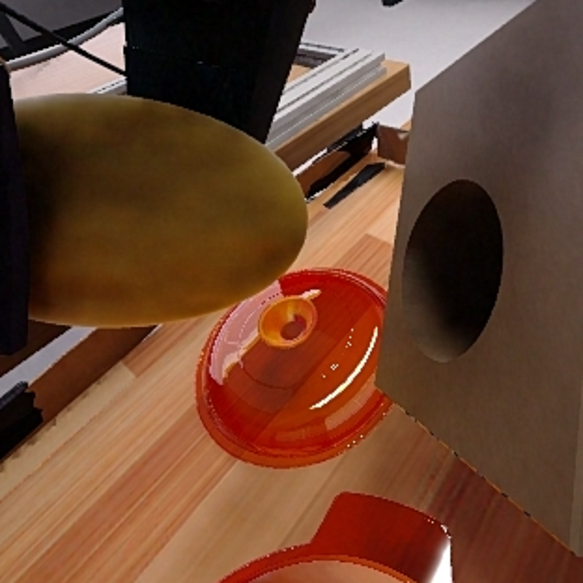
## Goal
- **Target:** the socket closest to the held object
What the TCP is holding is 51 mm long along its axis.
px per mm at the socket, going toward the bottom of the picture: 5.2
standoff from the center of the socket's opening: 28.4 mm
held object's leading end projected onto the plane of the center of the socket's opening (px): [454, 250]
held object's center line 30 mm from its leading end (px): [103, 211]
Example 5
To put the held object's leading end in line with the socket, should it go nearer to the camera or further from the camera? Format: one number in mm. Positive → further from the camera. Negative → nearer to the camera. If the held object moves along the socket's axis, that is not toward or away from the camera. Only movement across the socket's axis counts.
3.3
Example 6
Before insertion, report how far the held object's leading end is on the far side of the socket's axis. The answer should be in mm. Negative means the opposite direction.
-3.3
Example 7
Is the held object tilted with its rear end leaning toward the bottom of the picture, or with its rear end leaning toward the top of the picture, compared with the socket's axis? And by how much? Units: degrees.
down, 6.8 degrees
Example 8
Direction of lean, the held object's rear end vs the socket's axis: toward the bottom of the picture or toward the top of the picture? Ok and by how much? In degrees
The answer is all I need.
down, 6.8 degrees
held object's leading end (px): [307, 223]
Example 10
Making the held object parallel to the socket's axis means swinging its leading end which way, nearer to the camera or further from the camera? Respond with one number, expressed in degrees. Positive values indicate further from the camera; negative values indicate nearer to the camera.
6.8
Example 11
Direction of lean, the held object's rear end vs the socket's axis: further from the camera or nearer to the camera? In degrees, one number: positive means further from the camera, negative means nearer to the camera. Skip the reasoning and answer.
6.8
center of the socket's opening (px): [442, 266]
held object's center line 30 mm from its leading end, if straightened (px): [98, 185]
